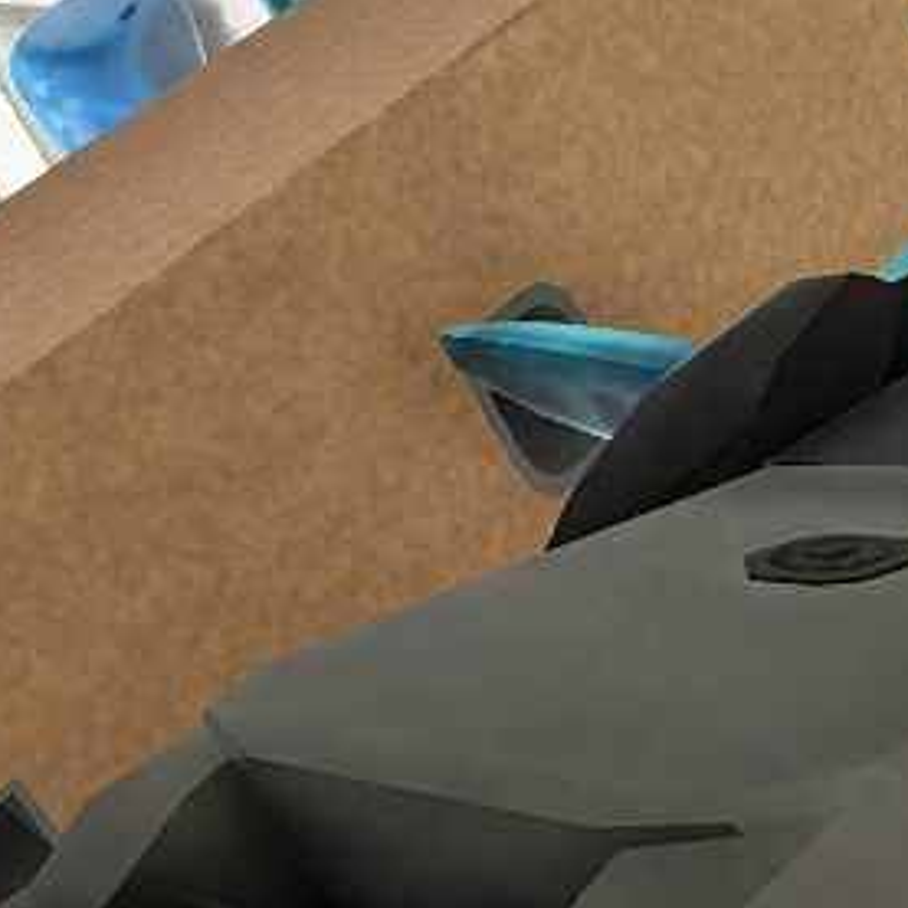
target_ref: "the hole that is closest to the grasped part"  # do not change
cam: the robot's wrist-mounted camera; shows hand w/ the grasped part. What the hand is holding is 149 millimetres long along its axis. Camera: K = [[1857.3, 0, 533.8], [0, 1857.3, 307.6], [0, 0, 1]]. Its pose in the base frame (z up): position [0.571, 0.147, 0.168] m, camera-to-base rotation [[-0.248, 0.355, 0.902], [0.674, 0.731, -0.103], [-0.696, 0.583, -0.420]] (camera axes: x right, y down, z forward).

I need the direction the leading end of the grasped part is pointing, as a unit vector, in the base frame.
[0.84, -0.55, -0.01]

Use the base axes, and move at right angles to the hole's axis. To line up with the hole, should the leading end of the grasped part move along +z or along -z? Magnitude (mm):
-z, 7.0 mm

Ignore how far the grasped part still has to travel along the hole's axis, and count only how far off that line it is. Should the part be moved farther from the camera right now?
Yes

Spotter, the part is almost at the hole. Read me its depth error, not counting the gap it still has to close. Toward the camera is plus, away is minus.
+11.7 mm

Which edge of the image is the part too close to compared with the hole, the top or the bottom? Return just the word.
top

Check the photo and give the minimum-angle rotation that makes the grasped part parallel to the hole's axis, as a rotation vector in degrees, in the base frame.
[0, 0, 0]

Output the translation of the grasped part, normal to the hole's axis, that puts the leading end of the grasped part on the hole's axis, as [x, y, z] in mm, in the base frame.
[5.1, 8.0, -7.0]
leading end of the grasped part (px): (453, 349)
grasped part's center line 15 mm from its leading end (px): (580, 378)
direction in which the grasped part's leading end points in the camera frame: [-0.57, -0.10, 0.81]
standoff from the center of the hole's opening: 3.8 mm
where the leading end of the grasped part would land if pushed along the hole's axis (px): (424, 343)
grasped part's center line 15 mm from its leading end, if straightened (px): (580, 376)
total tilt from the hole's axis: 1°
